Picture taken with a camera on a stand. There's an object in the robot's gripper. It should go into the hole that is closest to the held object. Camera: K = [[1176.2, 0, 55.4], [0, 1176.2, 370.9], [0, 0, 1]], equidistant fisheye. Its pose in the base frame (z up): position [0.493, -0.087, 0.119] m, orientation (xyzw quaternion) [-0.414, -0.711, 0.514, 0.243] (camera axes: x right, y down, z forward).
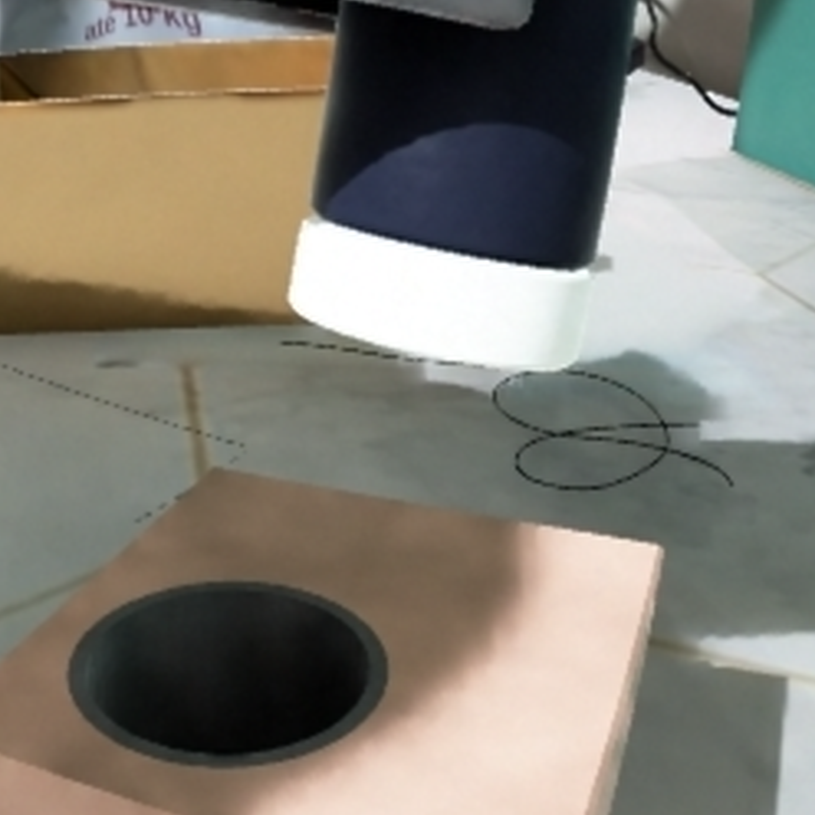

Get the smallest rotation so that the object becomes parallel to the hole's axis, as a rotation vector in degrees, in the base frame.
[7, 12, 0]
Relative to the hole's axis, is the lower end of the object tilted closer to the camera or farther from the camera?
closer
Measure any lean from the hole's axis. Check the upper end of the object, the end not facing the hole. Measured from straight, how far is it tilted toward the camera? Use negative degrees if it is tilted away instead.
-9°
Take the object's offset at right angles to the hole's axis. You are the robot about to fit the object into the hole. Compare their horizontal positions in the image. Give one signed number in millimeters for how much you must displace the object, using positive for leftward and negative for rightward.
+13.7 mm
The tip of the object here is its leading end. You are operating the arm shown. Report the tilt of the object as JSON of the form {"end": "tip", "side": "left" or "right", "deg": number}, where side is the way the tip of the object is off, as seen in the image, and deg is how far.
{"end": "tip", "side": "left", "deg": 10}
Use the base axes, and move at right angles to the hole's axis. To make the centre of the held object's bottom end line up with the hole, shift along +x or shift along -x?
+x
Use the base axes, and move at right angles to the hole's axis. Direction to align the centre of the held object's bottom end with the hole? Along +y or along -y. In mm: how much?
12.0 mm -y
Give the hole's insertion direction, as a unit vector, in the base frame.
[0.00, 0.00, -1.00]
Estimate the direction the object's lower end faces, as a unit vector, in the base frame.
[0.22, -0.11, -0.97]
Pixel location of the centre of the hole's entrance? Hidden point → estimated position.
(227, 664)
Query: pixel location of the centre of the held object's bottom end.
(432, 332)
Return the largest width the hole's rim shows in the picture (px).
283
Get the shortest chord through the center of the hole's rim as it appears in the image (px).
164
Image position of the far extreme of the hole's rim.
(239, 589)
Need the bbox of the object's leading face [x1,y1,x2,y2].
[289, 298, 575, 373]
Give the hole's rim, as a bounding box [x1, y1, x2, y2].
[86, 589, 369, 754]
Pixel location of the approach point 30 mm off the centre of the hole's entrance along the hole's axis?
(218, 264)
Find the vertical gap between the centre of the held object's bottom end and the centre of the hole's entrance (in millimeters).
24.7
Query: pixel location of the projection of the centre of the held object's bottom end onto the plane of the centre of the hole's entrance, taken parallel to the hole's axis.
(414, 649)
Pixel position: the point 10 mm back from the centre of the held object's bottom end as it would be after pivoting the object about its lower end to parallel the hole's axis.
(435, 181)
